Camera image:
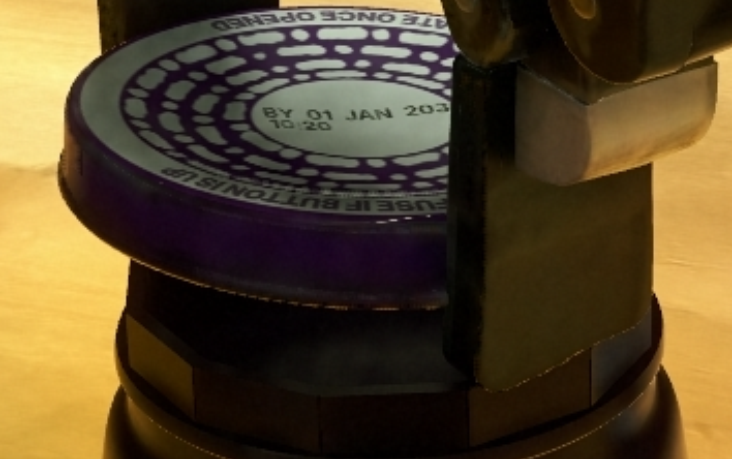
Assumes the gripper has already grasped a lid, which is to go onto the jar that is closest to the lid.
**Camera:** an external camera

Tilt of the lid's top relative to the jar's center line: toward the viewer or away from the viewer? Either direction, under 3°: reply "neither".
neither
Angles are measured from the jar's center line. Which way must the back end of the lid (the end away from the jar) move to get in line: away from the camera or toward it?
Toward it
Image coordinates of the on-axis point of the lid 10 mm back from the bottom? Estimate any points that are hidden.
(358, 102)
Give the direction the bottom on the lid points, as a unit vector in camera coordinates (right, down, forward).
[-0.03, 0.90, 0.43]
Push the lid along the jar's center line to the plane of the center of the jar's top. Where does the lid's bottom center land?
(356, 243)
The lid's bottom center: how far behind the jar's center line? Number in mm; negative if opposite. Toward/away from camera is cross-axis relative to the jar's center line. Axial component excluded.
6
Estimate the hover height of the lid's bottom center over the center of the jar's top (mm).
7 mm
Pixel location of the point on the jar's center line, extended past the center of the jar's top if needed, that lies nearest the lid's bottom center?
(383, 207)
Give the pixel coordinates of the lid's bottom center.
(354, 184)
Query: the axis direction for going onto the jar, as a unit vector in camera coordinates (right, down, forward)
[0.06, 0.89, 0.46]
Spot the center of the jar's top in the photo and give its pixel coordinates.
(385, 267)
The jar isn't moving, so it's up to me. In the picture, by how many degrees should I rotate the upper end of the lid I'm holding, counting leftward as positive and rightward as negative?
5°
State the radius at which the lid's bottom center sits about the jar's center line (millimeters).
7 mm
